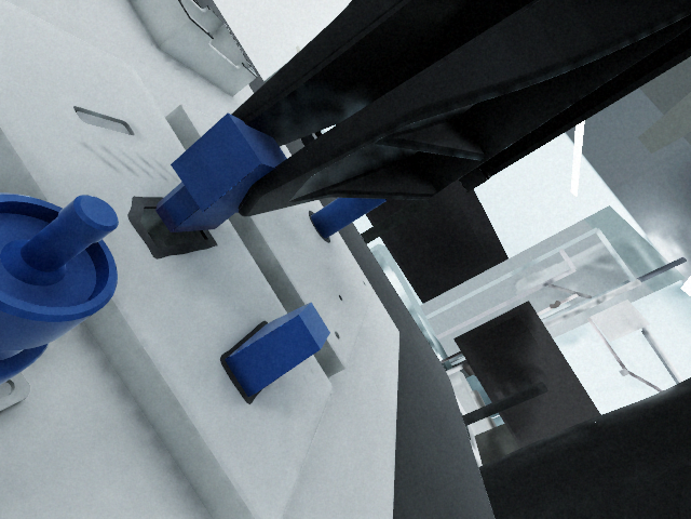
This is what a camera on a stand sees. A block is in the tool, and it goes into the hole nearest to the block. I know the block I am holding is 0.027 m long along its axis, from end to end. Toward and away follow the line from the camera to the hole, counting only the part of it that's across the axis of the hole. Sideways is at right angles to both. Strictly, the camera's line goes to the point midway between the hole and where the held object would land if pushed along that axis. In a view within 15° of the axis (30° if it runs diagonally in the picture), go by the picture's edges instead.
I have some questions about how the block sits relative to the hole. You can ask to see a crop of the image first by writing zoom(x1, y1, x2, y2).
zoom(110, 140, 310, 340)
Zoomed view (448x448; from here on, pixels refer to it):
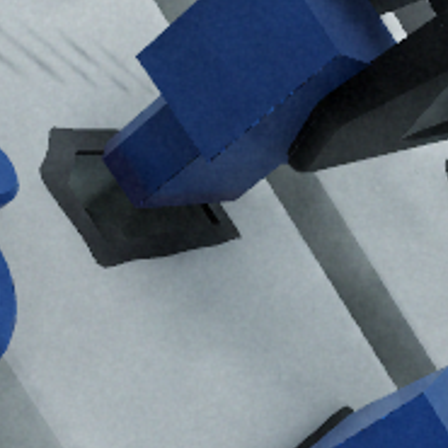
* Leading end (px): (170, 174)
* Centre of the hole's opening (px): (144, 191)
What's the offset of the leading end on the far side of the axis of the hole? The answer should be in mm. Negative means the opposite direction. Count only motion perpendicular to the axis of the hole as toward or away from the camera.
3
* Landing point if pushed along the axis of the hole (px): (158, 183)
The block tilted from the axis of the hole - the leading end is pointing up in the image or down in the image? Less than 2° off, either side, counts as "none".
Down
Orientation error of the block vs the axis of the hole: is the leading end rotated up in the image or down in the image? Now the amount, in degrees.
3° down
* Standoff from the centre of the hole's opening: 2 mm
